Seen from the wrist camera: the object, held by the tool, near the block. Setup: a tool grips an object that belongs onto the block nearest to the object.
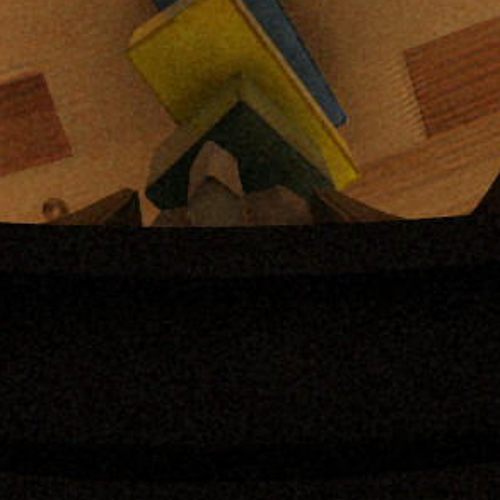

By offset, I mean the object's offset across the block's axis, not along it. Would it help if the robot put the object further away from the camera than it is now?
No

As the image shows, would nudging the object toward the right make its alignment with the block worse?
No

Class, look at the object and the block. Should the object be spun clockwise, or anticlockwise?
clockwise

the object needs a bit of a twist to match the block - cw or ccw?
cw

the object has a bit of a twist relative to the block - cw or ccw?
ccw
